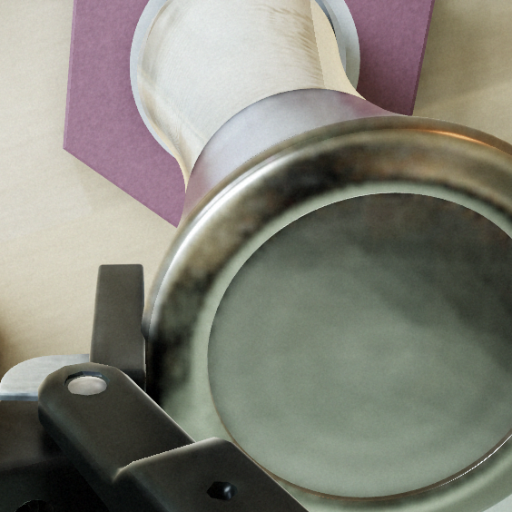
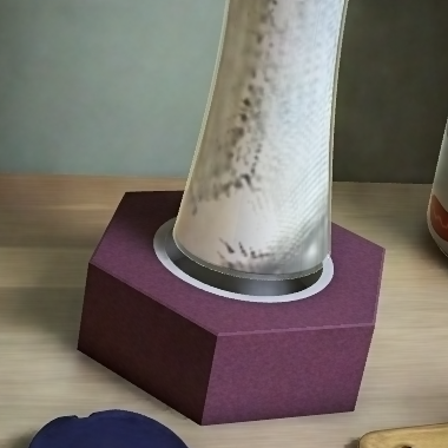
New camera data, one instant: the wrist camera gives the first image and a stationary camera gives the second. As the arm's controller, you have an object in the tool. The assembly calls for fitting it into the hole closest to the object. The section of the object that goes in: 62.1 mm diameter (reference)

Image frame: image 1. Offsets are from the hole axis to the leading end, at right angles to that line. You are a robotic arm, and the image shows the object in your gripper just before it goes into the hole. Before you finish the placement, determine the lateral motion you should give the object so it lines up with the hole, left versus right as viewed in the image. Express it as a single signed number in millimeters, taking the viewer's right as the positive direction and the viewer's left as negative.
+2.2 mm
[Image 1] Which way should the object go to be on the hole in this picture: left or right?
right
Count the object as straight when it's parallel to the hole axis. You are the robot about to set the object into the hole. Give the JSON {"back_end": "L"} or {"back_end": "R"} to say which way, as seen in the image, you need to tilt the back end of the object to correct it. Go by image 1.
{"back_end": "L"}
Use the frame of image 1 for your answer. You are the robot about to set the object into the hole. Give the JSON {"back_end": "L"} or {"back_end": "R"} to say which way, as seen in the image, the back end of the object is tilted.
{"back_end": "R"}
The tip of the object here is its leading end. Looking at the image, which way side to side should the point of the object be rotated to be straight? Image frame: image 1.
Right
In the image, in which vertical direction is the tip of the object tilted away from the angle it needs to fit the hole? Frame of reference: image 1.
Up
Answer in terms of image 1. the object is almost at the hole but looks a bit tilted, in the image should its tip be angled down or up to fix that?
its tip should be angled down.
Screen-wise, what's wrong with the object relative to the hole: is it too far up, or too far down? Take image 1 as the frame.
It's too far down on the screen.
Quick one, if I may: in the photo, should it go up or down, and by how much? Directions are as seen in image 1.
Up, 1.2 mm
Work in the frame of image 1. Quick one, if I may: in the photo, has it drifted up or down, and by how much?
Down, 1.2 mm
